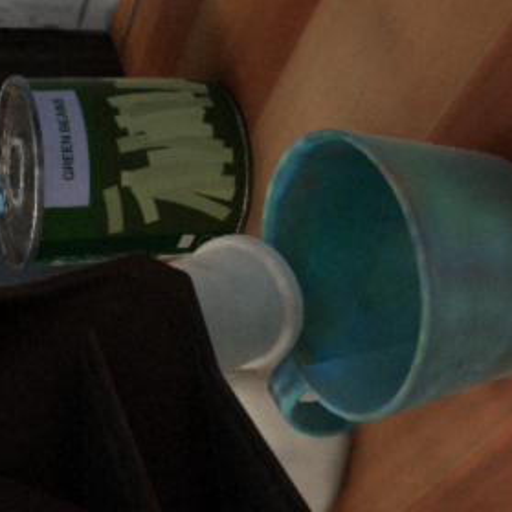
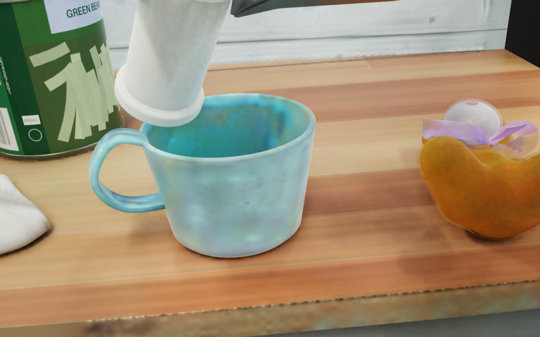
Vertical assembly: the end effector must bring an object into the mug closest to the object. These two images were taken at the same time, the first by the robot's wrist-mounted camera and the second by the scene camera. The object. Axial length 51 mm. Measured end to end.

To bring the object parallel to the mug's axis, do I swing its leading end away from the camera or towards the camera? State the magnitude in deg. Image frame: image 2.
25.8 degrees towards

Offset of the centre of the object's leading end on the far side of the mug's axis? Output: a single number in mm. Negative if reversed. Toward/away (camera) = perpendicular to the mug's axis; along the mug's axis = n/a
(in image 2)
10.1
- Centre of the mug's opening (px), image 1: [330, 270]
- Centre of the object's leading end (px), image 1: [245, 298]
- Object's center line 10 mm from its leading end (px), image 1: [221, 307]
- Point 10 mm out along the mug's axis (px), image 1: [287, 273]
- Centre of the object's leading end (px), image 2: [158, 96]
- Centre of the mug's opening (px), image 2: [227, 121]
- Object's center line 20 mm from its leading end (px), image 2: [170, 50]
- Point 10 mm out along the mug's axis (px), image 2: [224, 92]
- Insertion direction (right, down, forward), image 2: [0.05, 0.89, 0.45]
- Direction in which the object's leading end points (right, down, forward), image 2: [-0.34, 0.62, 0.71]
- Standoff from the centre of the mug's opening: 7.9 mm
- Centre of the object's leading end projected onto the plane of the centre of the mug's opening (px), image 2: [162, 117]
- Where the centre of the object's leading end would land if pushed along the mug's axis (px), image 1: [276, 296]

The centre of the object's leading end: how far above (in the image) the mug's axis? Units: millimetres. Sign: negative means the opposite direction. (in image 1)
-4.5
